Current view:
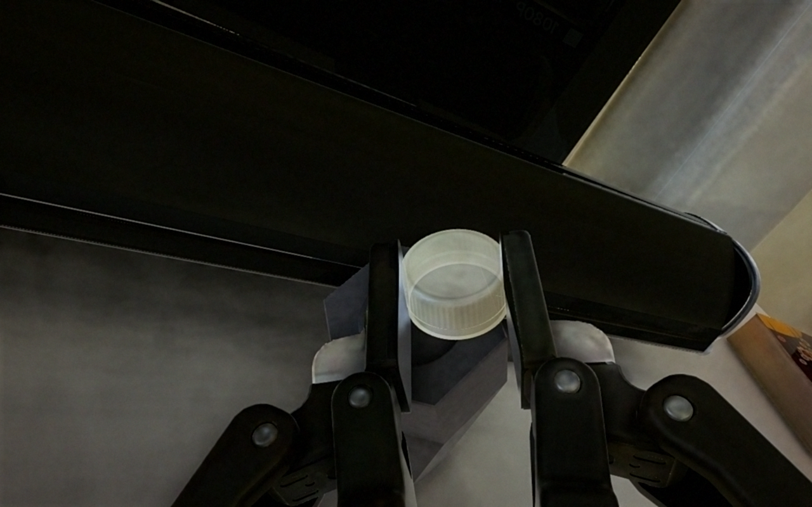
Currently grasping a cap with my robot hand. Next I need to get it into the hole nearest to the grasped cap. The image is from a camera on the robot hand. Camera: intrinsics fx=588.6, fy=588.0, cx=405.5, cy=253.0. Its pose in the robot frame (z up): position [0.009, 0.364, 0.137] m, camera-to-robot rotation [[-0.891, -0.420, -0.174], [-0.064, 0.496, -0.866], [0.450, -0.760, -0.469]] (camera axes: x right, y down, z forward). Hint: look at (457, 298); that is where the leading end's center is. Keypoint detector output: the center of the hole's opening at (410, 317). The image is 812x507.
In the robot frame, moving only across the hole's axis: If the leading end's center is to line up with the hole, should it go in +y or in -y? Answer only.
+y
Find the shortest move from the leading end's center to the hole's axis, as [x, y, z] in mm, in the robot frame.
[10.4, 1.2, -7.6]
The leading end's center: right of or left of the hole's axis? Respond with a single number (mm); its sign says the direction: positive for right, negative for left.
+12.9
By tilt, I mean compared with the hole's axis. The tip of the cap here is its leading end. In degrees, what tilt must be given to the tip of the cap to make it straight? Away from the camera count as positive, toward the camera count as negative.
+10°
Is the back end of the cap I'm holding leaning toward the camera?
No.
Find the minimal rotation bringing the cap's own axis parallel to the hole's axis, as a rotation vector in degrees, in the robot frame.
[-8, 0, 6]
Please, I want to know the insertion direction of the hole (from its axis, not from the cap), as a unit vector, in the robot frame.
[-0.50, -0.42, -0.76]
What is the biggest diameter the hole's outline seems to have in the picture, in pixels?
107
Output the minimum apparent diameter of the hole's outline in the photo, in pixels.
93
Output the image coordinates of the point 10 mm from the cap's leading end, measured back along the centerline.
(454, 271)
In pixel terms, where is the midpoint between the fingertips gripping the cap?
(451, 261)
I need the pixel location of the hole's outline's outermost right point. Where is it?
(463, 307)
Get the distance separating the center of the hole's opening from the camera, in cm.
15.8 cm
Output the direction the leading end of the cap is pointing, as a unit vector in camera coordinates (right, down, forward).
[0.14, 0.71, 0.69]
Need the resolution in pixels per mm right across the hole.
3.7
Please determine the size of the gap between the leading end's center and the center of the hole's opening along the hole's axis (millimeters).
5.9
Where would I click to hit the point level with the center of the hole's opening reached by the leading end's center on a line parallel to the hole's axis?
(459, 310)
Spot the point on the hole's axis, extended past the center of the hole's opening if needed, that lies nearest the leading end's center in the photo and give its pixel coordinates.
(408, 306)
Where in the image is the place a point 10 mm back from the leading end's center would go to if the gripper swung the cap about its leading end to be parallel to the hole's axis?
(455, 277)
